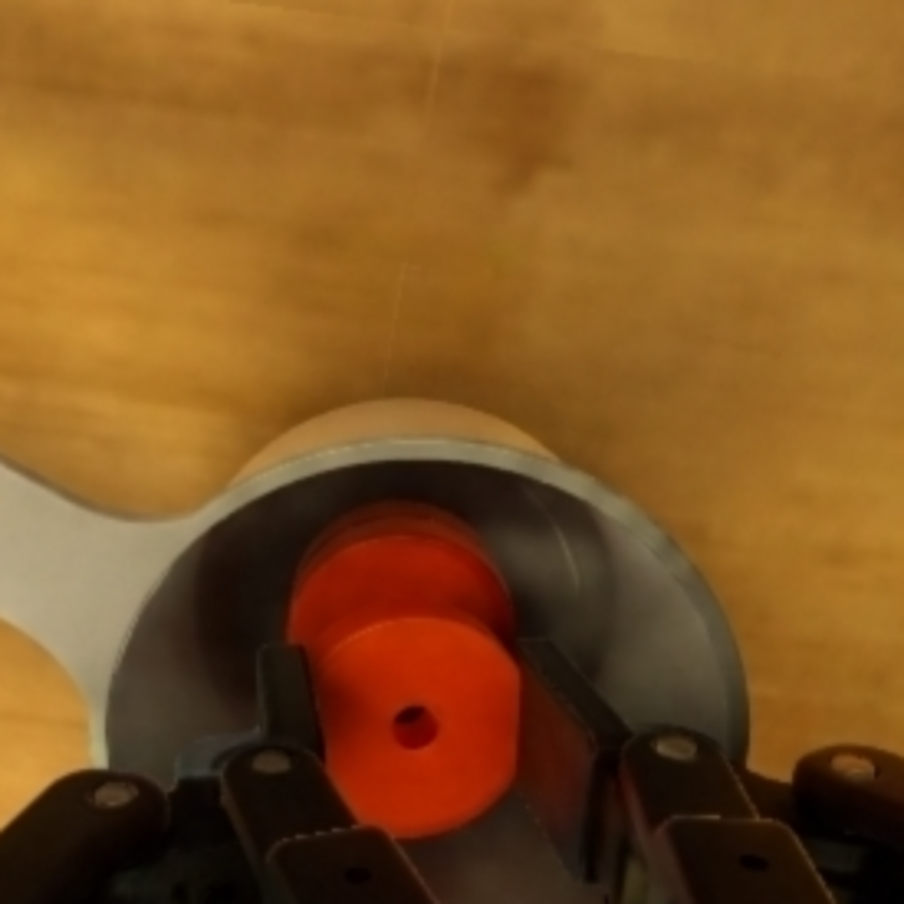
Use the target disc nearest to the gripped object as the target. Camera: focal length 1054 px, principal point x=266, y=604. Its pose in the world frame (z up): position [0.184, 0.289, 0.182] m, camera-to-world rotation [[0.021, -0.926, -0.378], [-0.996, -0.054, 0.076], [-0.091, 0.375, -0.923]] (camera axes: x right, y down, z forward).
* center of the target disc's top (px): x=400, y=643
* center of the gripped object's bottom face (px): x=401, y=706
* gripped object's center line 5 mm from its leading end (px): x=407, y=718
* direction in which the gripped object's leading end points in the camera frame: [-0.05, -0.30, 0.95]
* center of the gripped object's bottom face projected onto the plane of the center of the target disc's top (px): x=401, y=693

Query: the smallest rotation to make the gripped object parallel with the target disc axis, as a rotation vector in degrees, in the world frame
[-8, -5, 0]

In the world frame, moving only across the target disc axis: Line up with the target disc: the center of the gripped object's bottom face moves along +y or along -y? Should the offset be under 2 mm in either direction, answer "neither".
neither

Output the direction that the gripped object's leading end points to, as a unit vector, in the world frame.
[-0.09, 0.14, -0.99]

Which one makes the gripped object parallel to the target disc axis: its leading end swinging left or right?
right

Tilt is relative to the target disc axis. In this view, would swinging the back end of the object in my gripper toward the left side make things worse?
No

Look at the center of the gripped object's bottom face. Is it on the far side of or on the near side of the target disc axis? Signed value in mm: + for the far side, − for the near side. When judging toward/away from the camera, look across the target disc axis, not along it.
+9.2

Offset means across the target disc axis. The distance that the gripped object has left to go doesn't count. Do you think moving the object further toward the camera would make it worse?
No

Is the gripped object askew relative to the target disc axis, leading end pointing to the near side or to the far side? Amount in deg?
far side, 4°
